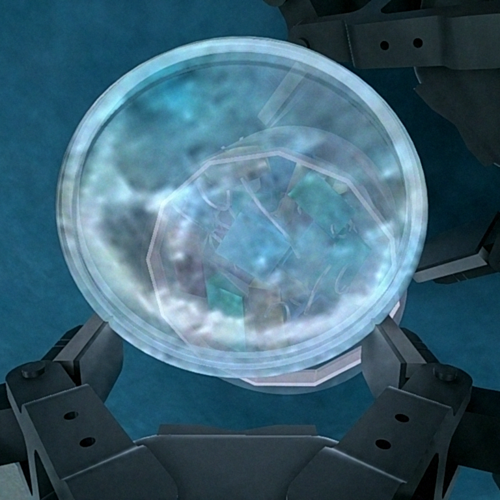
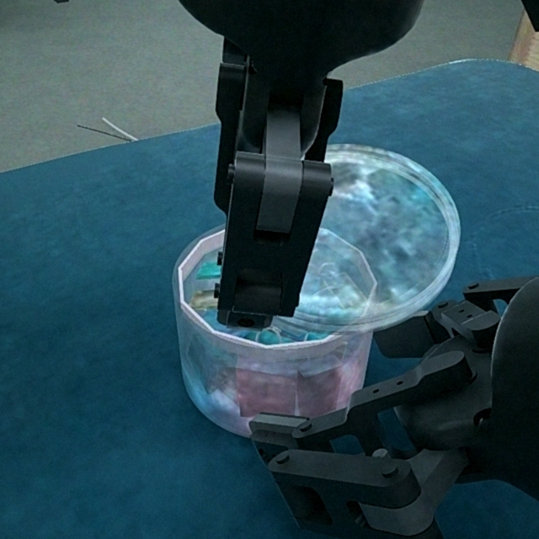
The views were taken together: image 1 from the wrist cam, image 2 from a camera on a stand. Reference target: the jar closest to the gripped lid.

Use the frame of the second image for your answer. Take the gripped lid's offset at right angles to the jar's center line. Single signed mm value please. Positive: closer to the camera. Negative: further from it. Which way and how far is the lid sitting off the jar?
-5.4
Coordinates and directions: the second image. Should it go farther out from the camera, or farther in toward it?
Farther in toward the camera, 5.4 mm.
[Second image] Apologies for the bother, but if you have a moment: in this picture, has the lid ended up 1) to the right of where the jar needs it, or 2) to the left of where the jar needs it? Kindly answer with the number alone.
1
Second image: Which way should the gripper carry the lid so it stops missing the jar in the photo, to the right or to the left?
It should carry it to the left.
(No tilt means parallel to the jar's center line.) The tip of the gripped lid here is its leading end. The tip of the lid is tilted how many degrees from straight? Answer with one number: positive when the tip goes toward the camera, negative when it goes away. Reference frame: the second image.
-14°
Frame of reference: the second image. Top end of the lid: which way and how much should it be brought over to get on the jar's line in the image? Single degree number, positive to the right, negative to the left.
5°
